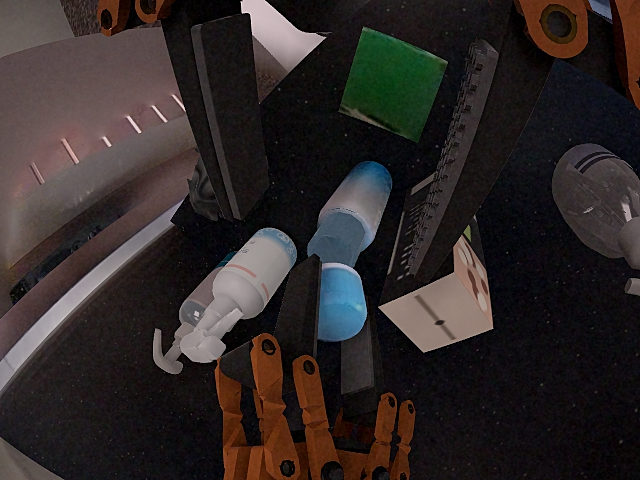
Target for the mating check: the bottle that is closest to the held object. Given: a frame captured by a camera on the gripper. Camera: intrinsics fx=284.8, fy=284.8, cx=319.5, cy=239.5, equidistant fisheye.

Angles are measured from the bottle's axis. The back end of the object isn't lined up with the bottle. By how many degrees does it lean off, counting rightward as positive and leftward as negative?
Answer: +20°
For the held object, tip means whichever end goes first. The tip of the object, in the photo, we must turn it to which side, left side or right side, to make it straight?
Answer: right
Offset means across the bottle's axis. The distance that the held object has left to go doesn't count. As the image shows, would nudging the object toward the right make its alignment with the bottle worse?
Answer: Yes
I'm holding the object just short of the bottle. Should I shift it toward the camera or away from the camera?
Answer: I should shift it toward the camera.
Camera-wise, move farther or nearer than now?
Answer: Nearer
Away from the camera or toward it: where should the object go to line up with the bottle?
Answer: Toward it
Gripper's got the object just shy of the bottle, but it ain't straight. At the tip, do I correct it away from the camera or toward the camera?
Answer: Toward
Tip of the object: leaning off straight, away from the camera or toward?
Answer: Away
